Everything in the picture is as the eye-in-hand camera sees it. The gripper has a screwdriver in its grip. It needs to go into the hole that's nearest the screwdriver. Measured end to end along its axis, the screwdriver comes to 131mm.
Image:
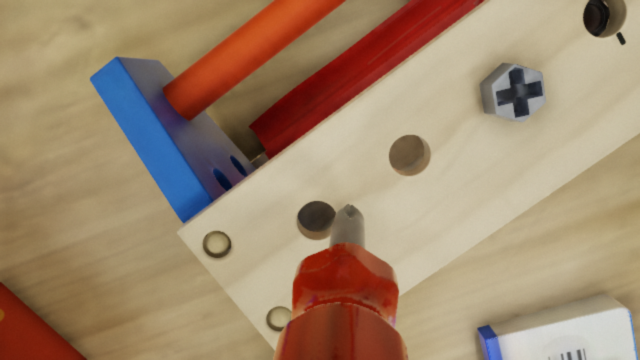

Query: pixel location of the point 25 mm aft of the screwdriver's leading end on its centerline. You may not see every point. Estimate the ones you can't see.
(347,240)

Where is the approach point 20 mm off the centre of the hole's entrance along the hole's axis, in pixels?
(318,239)

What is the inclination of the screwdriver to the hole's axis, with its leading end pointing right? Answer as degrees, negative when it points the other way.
7

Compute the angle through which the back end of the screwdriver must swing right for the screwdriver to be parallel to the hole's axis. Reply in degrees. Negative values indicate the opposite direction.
7

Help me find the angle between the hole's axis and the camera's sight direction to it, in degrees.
17

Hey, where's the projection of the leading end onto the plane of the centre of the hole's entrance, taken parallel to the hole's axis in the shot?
(347,202)

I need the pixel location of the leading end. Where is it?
(349,209)

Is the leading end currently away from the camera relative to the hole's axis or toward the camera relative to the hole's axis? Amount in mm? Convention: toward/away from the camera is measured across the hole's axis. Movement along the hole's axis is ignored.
4.6 mm toward

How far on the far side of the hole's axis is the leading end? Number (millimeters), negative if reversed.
-4.6

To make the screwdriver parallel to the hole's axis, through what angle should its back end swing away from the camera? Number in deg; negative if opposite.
-4

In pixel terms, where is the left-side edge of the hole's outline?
(297,224)

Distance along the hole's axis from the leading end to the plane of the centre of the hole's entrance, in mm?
8.9 mm

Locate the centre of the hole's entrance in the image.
(317,220)
